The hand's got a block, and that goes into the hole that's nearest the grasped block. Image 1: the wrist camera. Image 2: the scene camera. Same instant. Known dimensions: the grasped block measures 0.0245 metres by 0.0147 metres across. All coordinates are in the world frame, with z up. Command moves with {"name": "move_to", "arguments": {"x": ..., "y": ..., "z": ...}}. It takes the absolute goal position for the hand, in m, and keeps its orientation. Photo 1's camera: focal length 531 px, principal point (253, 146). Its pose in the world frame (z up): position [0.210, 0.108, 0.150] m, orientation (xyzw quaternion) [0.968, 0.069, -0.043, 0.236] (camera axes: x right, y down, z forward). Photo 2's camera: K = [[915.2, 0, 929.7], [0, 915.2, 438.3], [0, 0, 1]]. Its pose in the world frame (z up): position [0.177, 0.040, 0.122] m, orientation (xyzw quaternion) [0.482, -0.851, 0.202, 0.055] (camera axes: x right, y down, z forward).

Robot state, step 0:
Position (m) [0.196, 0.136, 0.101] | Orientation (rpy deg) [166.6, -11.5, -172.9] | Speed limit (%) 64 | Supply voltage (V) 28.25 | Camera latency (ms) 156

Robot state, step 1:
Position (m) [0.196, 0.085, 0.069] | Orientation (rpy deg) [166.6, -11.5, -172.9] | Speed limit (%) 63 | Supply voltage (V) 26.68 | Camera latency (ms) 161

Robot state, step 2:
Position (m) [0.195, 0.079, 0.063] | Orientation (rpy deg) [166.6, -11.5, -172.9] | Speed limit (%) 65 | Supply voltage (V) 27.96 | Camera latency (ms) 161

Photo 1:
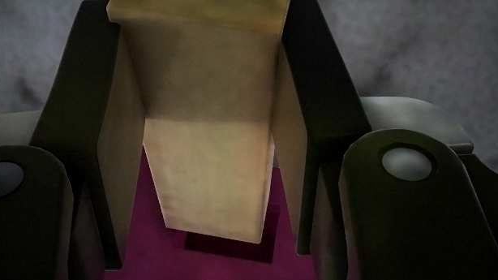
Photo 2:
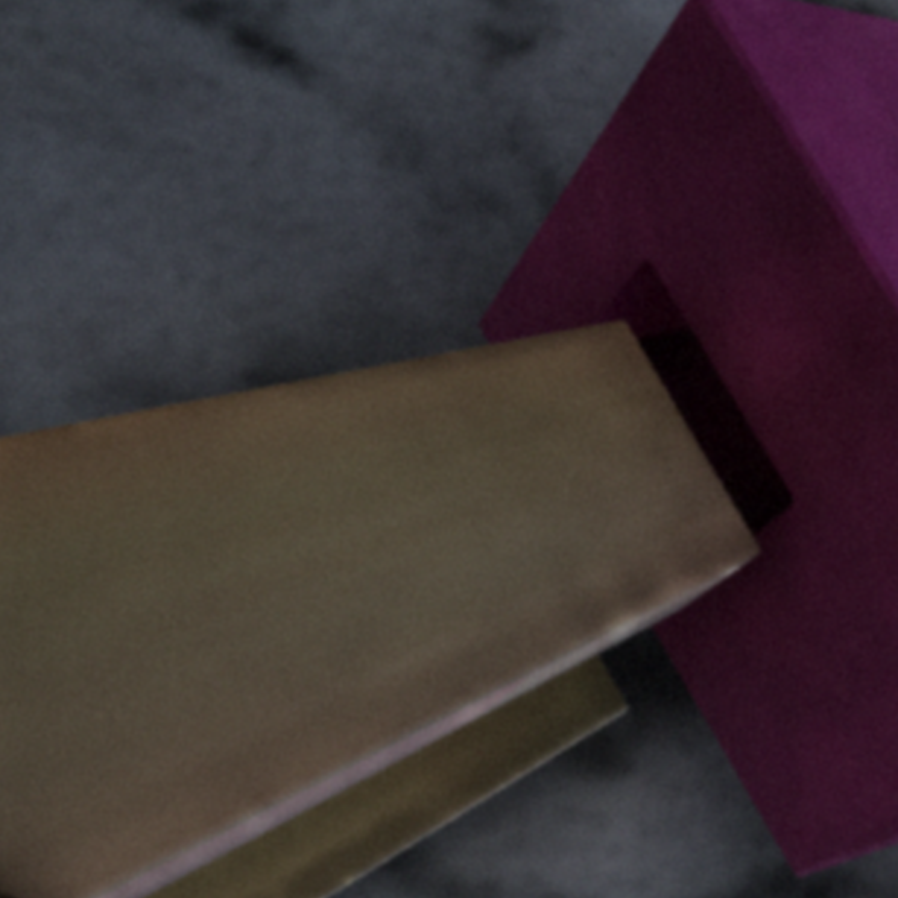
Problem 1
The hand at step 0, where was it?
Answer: [0.196, 0.136, 0.101]
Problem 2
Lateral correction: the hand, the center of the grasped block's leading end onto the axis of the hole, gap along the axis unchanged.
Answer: {"name": "move_to", "arguments": {"x": 0.198, "y": 0.078, "z": 0.065}}
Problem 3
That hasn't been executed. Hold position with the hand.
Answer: {"name": "move_to", "arguments": {"x": 0.195, "y": 0.079, "z": 0.063}}
